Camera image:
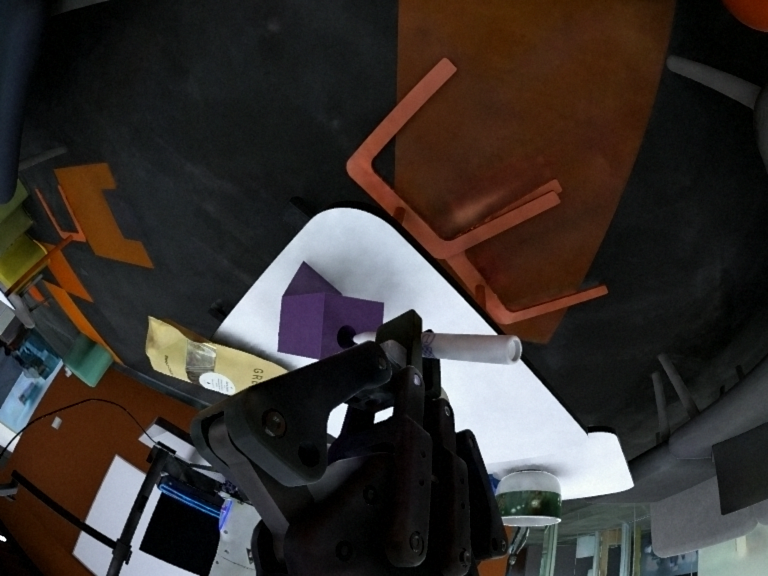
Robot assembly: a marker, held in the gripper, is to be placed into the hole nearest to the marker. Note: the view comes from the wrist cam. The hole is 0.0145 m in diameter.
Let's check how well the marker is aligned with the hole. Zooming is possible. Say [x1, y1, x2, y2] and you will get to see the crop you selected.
[310, 300, 410, 400]
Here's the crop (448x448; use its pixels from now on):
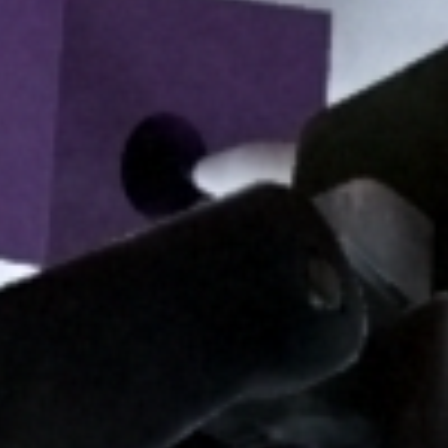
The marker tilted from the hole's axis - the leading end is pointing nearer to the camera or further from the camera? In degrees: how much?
8° further
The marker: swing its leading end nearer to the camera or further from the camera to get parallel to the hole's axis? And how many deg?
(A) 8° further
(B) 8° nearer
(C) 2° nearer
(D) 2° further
B
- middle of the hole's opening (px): (165, 167)
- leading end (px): (179, 170)
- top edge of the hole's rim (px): (169, 112)
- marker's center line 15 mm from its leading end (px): (242, 176)
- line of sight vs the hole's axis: 38°
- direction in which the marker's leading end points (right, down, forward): [-0.59, 0.07, 0.80]
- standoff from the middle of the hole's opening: 3 mm
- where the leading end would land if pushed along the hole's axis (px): (164, 169)
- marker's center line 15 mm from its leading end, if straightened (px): (255, 175)
